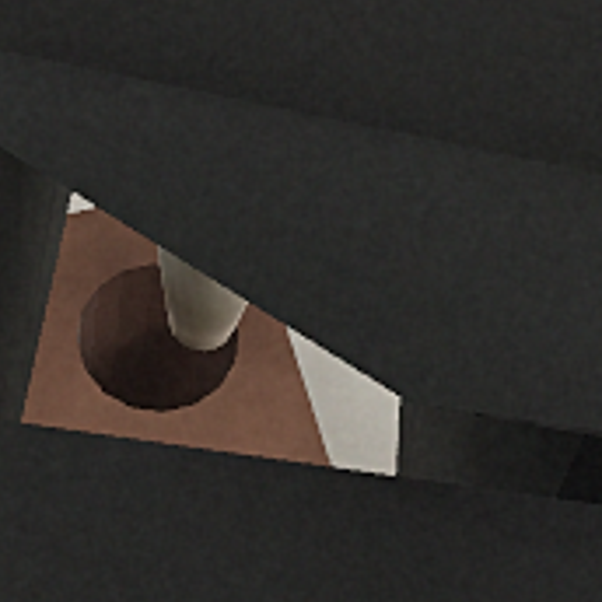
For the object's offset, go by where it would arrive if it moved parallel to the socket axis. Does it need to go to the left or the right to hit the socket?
left

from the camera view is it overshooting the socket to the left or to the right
to the right

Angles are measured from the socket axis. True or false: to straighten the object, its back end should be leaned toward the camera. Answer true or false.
true

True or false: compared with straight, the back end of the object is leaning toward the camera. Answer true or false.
false
